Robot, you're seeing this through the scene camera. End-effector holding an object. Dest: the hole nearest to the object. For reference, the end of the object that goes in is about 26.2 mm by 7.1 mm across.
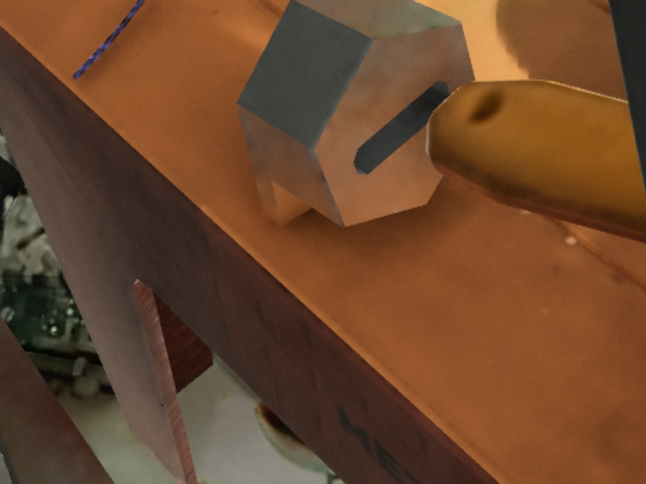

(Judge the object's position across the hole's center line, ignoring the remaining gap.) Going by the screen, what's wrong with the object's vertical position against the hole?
It's high

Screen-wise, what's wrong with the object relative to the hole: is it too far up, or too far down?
It's too far up on the screen.

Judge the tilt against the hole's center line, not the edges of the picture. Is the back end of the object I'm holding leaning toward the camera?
No.

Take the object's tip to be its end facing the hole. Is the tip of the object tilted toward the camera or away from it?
toward

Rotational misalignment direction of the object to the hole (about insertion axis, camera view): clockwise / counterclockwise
counterclockwise

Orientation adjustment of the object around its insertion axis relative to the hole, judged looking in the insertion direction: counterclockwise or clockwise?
clockwise

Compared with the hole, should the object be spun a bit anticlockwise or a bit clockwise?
clockwise

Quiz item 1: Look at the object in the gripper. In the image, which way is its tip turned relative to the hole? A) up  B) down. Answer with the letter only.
B
